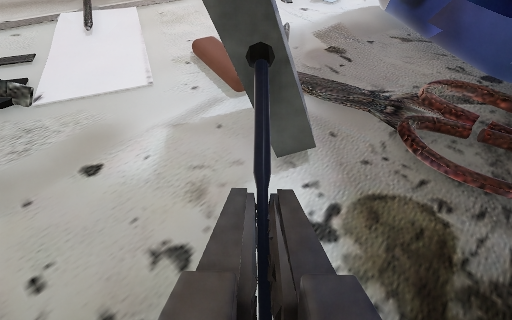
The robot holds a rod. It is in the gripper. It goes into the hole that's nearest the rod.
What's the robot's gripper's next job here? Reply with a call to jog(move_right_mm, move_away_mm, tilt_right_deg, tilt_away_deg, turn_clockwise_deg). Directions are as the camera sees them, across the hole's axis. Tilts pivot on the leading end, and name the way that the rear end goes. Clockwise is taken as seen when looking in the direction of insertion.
jog(-0.3, -0.5, 1, -13, 0)
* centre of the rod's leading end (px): [261, 64]
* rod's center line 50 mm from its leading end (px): [263, 185]
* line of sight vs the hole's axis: 24°
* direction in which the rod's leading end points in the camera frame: [0.00, -0.85, 0.52]
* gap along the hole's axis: 5.5 mm
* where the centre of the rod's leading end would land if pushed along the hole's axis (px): [261, 58]
